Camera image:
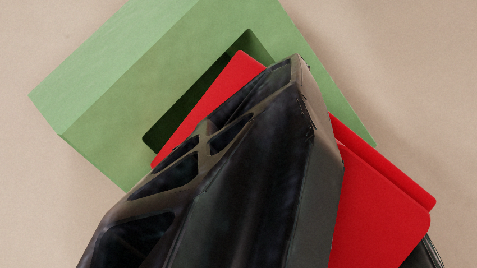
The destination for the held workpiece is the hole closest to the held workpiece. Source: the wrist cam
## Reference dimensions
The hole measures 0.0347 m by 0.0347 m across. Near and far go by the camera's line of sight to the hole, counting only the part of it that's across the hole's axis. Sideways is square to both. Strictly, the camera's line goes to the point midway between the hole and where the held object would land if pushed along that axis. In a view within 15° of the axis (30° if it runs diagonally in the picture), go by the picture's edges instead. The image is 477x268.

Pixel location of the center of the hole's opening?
[241, 132]

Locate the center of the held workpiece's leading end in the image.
[247, 144]

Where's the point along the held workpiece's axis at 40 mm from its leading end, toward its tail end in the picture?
[326, 240]

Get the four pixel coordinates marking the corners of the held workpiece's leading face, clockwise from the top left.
[239, 48], [336, 126], [254, 228], [148, 165]

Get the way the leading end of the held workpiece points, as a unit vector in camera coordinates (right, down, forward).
[-0.33, -0.32, 0.89]

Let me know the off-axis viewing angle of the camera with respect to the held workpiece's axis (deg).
29.1 degrees

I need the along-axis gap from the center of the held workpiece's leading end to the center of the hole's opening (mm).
4.7 mm

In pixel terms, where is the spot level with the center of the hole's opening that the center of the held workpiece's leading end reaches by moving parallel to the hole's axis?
[237, 139]

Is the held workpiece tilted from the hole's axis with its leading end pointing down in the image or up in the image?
Up

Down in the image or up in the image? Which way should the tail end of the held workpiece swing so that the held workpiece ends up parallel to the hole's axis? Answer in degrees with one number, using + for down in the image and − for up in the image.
-11.0

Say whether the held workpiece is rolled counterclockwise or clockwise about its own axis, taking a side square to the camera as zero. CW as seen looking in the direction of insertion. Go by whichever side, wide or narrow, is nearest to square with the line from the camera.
Counterclockwise

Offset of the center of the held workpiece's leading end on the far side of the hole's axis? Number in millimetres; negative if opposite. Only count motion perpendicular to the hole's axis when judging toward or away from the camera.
-0.1

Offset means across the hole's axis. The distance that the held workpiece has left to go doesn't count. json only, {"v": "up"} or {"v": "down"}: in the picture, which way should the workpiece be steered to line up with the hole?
{"v": "up"}

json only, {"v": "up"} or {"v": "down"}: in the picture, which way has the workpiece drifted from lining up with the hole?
{"v": "down"}

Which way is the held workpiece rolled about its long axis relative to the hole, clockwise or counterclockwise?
Counterclockwise

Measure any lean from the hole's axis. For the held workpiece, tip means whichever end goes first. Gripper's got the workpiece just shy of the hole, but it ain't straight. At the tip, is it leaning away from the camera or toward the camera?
Away

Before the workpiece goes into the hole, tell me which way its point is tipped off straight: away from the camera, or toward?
Away
